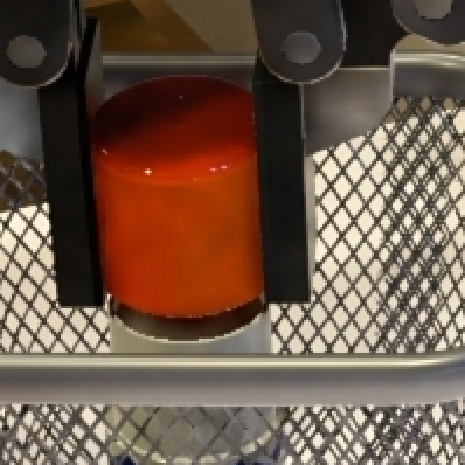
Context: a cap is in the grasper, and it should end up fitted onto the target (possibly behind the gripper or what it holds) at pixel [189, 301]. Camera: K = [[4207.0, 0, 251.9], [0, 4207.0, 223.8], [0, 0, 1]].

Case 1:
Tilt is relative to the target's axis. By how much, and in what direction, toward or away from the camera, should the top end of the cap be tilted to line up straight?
6.2° away from the camera
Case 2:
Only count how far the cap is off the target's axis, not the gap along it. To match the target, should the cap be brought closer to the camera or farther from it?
Closer
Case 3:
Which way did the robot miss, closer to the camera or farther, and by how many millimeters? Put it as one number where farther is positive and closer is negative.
+4 mm
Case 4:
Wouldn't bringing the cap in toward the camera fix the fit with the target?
Yes
